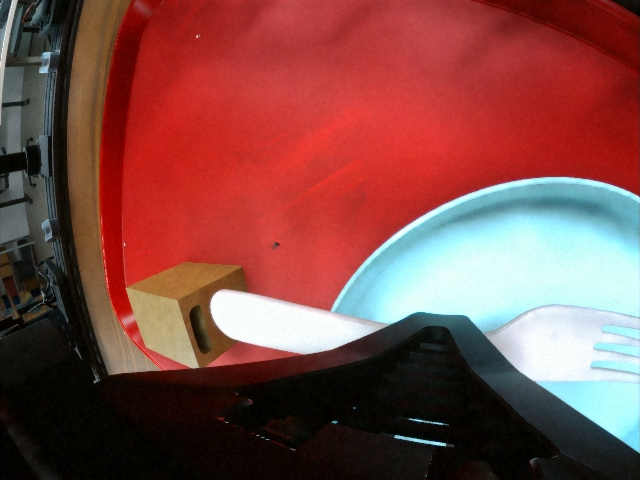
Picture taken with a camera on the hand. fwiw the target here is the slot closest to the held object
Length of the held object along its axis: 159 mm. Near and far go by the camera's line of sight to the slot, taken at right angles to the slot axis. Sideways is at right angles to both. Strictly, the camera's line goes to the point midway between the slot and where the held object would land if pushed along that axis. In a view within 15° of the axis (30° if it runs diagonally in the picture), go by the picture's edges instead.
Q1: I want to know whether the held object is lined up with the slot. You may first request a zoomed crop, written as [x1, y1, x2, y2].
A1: [140, 170, 440, 470]
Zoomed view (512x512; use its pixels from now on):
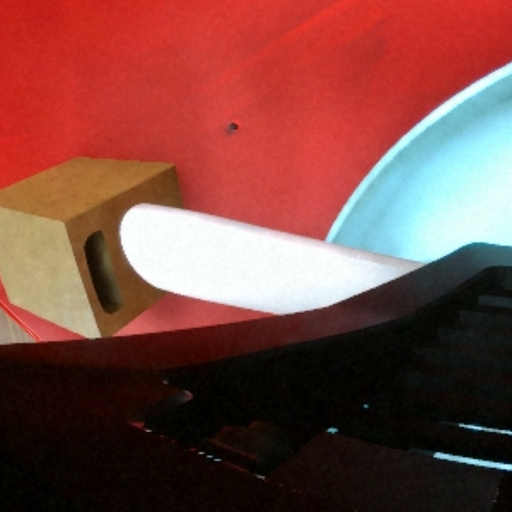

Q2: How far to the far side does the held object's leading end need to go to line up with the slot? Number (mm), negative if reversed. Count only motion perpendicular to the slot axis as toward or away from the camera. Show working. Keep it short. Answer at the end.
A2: Leading end at (125, 242), slot at (102, 275)
Gap along the axis ≈ 17.2 mm
Pushed straight in, it lands at (82, 232)
Its miss has a component of 28.8 px to the near side
Scale that way ≈ 2.72 px/mm
Offset = 28.8 / 2.72 = 10.6 mm
So: +10.6

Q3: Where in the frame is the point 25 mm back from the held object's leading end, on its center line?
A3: (202, 258)

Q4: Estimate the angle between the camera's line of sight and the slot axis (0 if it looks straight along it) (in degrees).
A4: 42

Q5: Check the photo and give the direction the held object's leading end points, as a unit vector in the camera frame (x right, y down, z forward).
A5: [-0.88, 0.00, 0.47]

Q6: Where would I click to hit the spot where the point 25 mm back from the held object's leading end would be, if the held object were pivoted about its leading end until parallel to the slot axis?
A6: (204, 257)
